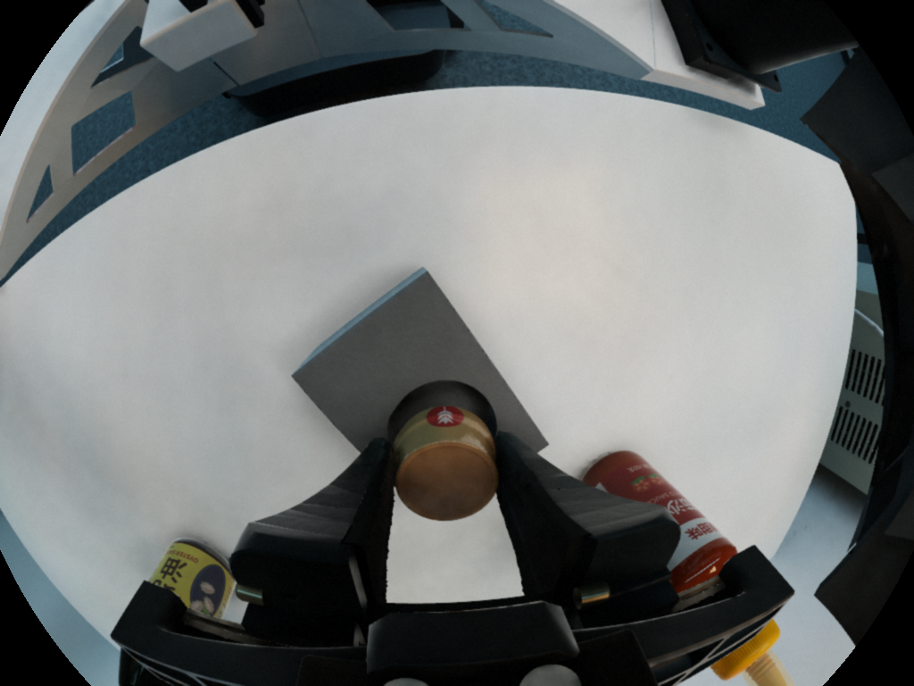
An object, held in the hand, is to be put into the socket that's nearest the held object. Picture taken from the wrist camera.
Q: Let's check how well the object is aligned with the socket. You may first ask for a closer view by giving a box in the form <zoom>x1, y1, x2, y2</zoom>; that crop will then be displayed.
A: <zoom>350, 300, 550, 500</zoom>
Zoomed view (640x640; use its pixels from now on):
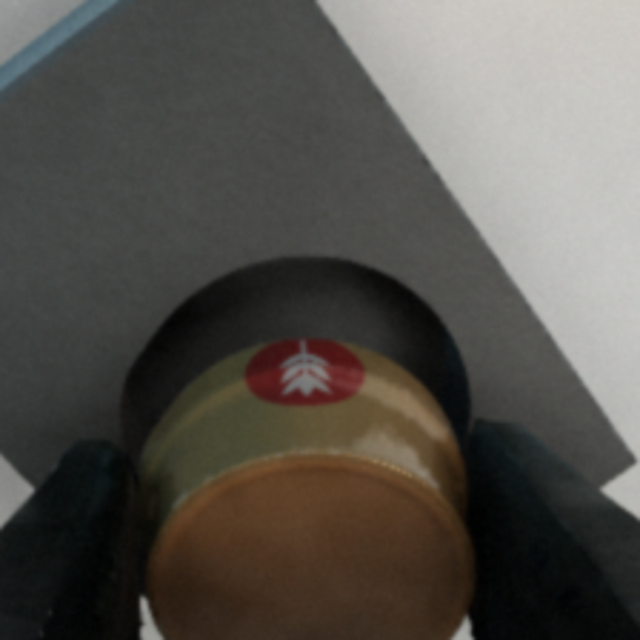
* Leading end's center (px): (300,476)
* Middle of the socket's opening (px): (298,422)
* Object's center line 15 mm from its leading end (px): (308,553)
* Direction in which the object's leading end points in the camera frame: [-0.08, -0.25, 0.96]
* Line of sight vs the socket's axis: 30.0°
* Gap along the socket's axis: 3.4 mm
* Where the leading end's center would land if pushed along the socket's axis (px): (297,461)
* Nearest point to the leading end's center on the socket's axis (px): (301,437)
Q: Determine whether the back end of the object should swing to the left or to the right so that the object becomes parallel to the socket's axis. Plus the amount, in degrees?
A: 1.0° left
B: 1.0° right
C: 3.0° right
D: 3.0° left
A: C
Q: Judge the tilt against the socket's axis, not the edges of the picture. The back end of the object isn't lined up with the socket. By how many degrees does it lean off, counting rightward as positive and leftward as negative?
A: -3.0°
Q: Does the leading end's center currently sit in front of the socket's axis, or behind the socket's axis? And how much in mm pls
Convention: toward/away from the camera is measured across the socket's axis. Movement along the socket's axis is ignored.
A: 5.2 mm behind
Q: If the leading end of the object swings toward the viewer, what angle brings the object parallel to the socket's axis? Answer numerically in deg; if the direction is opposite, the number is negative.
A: 0.8
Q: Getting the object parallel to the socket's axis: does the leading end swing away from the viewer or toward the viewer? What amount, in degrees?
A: 0.8° toward
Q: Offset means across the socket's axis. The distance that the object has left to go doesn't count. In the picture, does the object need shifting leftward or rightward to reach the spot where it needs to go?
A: It needs shifting rightward.
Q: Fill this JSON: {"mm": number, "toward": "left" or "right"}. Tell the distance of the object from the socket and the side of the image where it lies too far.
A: {"mm": 0.9, "toward": "left"}
